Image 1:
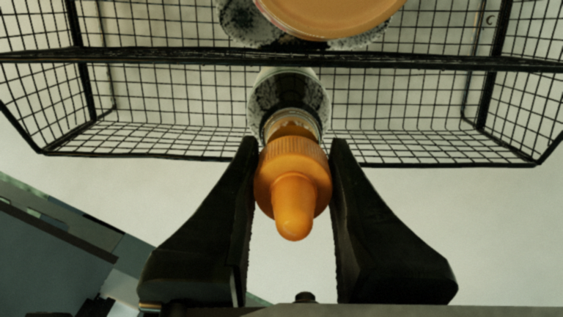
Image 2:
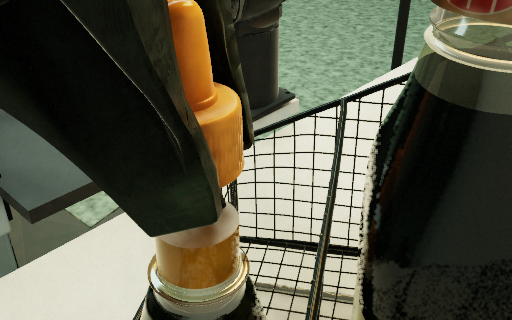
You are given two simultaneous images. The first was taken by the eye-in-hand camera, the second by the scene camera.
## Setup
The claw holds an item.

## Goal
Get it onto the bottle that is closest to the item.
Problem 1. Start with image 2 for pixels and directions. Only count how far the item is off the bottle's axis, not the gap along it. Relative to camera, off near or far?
Far
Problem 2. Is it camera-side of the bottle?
No.
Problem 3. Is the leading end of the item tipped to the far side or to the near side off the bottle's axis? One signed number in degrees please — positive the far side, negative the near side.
-0.6
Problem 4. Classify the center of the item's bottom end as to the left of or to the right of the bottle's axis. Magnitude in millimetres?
Left, 1.3 mm
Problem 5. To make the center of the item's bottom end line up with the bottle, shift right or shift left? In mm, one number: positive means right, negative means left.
1.3
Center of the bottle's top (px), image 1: [292, 151]
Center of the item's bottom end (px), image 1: [292, 170]
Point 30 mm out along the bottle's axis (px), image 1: [295, 178]
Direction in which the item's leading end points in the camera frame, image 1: [0.01, -0.38, 0.93]
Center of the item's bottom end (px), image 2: [187, 164]
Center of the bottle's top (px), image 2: [196, 220]
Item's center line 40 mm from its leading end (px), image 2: [177, 24]
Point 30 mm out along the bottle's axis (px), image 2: [190, 130]
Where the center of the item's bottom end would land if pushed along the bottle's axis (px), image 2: [191, 217]
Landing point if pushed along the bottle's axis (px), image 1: [290, 154]
